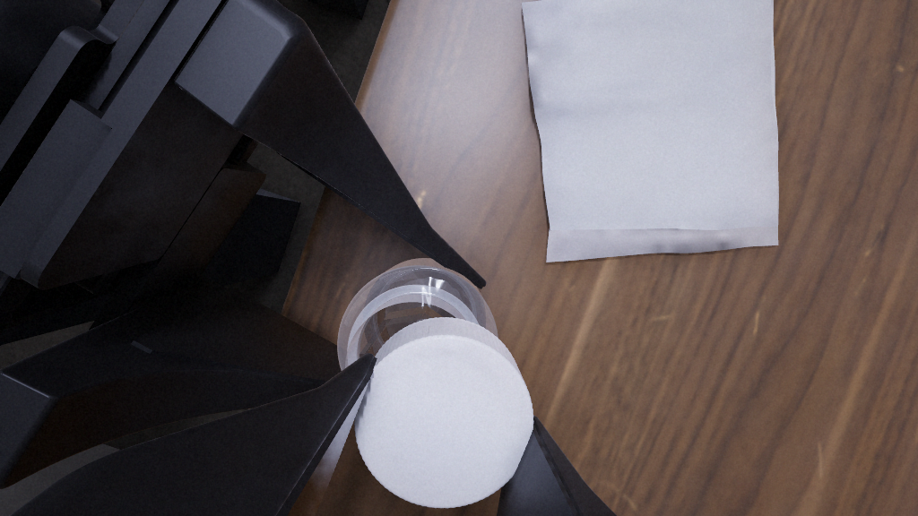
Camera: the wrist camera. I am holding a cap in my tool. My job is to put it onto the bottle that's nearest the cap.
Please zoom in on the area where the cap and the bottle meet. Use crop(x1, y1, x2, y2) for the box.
crop(250, 186, 580, 516)
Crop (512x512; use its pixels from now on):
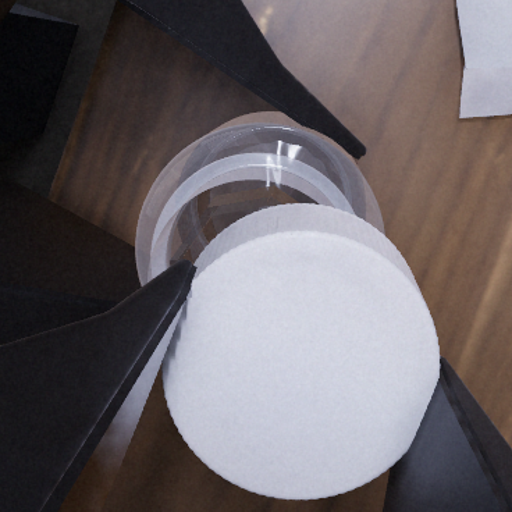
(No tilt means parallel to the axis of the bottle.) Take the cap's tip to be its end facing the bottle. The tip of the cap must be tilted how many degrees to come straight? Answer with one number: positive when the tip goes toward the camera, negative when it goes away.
-3°
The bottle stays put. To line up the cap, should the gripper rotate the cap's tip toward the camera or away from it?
Rotate the tip 3° away from the camera.
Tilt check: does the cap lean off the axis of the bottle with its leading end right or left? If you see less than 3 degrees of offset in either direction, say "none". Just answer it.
none
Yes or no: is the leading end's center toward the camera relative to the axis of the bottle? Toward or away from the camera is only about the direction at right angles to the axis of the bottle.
no
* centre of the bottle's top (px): (253, 279)
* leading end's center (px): (300, 322)
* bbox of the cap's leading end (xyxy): [178, 203, 421, 439]
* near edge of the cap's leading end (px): (313, 203)
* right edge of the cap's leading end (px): (421, 333)
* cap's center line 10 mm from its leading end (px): (301, 347)
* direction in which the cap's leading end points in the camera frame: [-0.03, -0.10, 0.99]
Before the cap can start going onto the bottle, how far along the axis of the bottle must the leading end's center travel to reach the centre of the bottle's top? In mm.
Hard to tell from nearly end-on: roughly 0 to 10 mm. A side view would settle it.
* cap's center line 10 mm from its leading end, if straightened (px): (300, 343)
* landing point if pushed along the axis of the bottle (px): (300, 316)
